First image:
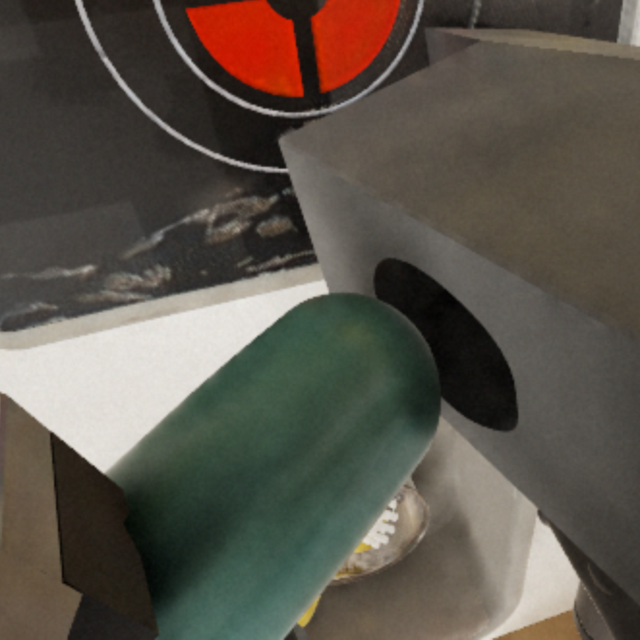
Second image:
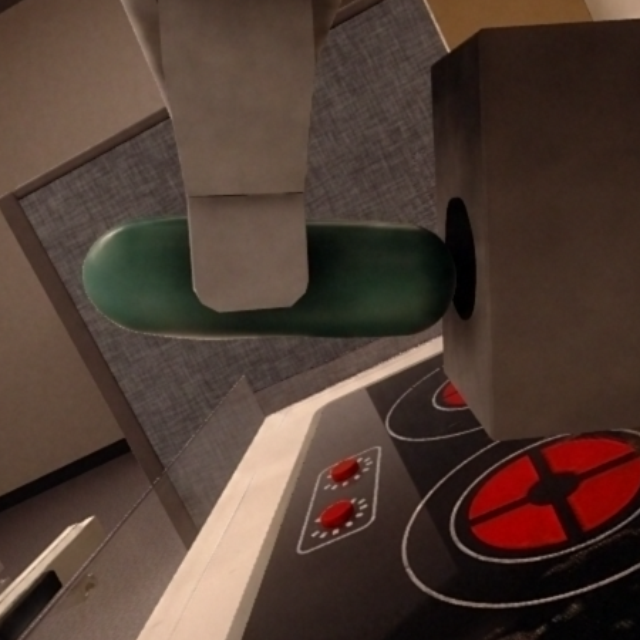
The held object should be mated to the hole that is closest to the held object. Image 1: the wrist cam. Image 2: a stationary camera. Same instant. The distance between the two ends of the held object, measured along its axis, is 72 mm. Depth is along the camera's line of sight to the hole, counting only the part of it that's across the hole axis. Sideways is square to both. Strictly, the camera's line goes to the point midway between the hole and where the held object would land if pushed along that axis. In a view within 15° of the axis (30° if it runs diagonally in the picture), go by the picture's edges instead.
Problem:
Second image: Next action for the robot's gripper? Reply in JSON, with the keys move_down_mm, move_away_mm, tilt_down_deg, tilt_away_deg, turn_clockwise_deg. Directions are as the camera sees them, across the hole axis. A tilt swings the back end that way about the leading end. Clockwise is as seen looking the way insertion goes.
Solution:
{"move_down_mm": -4.4, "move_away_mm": -2.1, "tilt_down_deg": 5, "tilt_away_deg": 6, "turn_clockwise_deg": 0}

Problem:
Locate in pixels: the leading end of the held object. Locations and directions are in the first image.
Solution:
[406, 324]

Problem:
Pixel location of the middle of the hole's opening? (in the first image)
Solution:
[438, 346]

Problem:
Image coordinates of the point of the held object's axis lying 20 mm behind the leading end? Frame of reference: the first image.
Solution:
[291, 445]

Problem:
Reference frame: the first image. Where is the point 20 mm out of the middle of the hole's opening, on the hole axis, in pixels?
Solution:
[308, 454]

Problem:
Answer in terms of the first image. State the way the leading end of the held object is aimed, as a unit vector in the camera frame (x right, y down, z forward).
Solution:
[0.69, -0.59, 0.41]

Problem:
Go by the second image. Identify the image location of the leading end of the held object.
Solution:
[453, 279]

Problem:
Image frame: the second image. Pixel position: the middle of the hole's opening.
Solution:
[459, 256]

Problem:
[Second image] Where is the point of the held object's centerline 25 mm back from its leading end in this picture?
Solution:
[332, 277]

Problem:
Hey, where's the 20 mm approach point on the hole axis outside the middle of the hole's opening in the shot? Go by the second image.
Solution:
[361, 265]

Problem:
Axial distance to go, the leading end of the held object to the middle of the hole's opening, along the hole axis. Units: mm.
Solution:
1.1 mm

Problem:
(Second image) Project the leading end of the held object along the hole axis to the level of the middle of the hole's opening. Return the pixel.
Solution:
[458, 278]

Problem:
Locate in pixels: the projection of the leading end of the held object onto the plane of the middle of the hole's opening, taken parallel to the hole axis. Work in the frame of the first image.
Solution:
[412, 320]
